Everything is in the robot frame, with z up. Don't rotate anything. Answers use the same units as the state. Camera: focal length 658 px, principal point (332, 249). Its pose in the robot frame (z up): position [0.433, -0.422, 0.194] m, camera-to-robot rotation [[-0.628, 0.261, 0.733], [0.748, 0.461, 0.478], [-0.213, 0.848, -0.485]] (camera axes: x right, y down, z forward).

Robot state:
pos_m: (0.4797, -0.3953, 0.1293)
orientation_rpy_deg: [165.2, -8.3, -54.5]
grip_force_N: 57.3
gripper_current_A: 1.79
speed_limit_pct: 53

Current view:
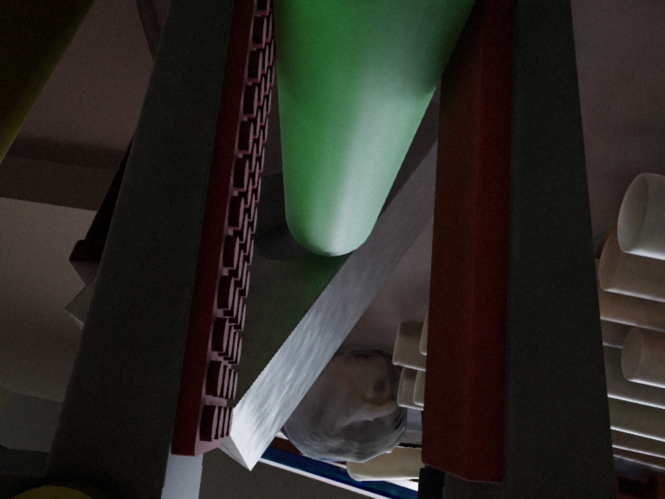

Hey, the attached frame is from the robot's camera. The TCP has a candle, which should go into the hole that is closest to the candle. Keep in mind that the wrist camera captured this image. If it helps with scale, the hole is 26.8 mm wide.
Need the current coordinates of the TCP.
(0.4797, -0.3953, 0.1293)
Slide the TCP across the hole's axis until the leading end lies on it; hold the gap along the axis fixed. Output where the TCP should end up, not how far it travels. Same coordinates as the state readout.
(0.4878, -0.4047, 0.1303)
